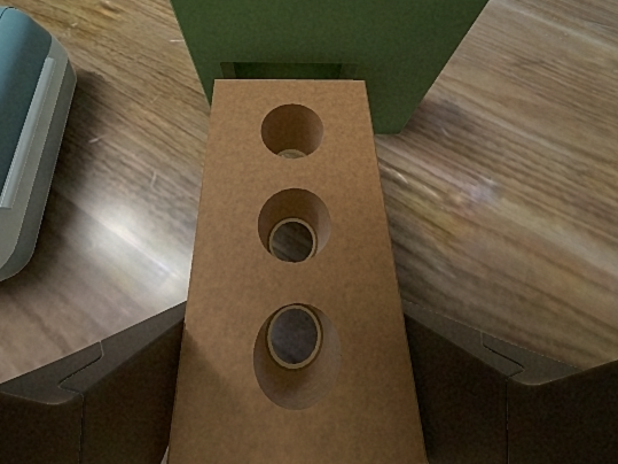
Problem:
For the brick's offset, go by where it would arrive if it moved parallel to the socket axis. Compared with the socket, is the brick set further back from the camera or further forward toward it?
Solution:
Further forward
